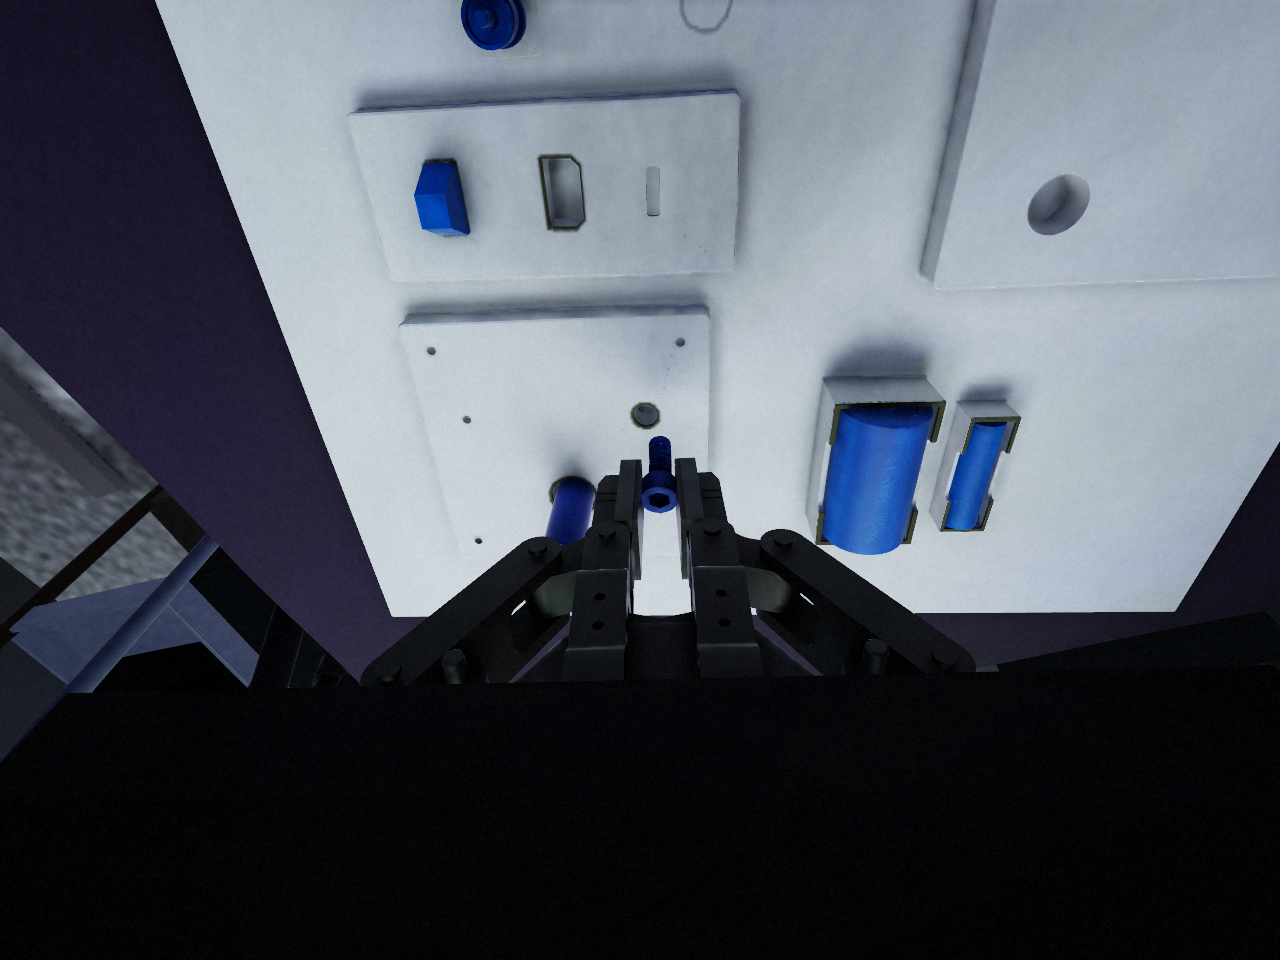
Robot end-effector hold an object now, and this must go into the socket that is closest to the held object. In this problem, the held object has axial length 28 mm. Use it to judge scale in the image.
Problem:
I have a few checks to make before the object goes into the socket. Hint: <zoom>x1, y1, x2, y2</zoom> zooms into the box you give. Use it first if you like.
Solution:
<zoom>590, 390, 730, 530</zoom>
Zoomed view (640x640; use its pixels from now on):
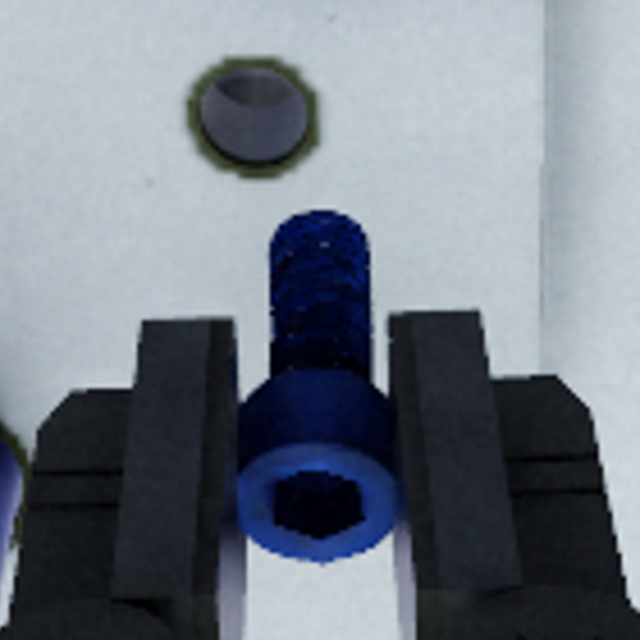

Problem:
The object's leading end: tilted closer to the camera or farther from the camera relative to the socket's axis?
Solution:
closer

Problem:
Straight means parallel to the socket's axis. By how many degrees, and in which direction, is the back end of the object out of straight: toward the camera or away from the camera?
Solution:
10°, away from the camera

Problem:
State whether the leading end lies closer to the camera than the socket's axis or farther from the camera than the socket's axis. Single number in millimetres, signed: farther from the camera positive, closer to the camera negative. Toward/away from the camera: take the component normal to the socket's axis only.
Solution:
0

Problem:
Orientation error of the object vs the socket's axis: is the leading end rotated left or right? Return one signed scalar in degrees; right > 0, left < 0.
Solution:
-1

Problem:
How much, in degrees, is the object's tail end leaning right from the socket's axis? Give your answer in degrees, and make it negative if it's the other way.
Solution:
1
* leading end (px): (319, 242)
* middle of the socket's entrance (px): (255, 118)
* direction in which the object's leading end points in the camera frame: [0.03, -0.70, 0.71]
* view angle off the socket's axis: 29°
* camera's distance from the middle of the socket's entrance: 24.6 cm
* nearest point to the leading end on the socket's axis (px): (247, 244)
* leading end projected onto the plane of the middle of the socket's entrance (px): (321, 116)
